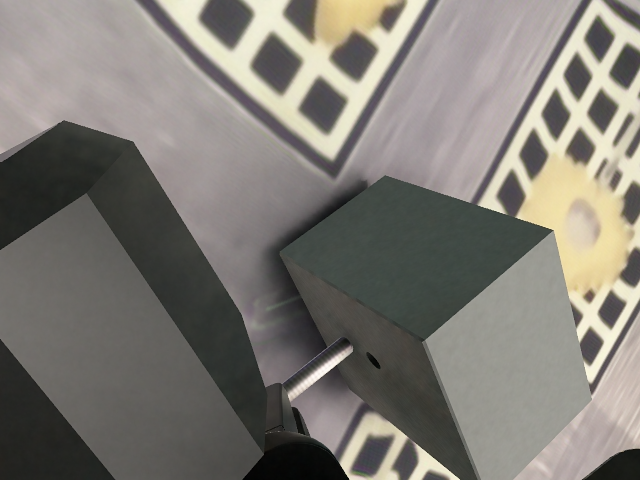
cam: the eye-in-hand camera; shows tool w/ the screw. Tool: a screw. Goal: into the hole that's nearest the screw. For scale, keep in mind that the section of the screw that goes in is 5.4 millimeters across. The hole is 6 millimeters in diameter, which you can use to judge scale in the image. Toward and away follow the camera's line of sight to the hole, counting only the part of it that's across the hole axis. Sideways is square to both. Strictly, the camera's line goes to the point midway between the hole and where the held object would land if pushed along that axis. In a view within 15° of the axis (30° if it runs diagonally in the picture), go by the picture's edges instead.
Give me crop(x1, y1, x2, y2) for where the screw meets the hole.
crop(270, 300, 400, 430)
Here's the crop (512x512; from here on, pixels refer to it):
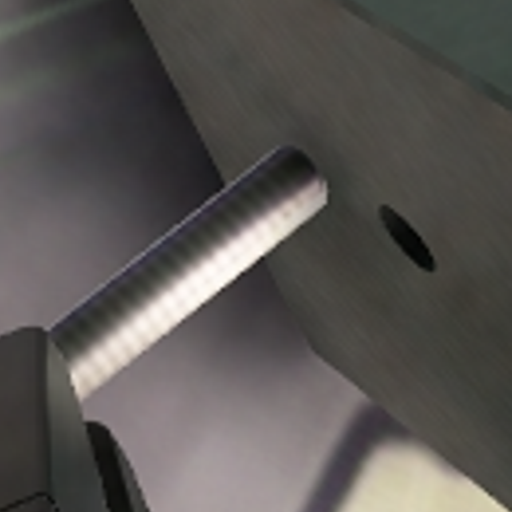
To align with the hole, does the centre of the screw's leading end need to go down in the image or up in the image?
Down
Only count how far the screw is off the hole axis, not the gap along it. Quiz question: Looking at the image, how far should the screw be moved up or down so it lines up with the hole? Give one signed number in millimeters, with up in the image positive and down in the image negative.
-8.3 mm
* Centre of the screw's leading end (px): (309,169)
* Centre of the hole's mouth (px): (406,238)
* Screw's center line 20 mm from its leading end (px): (96,338)
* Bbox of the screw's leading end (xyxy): [285, 139, 334, 199]
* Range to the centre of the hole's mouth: 18.7 cm
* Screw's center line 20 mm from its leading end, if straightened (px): (98,340)
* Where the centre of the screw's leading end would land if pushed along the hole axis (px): (324,157)
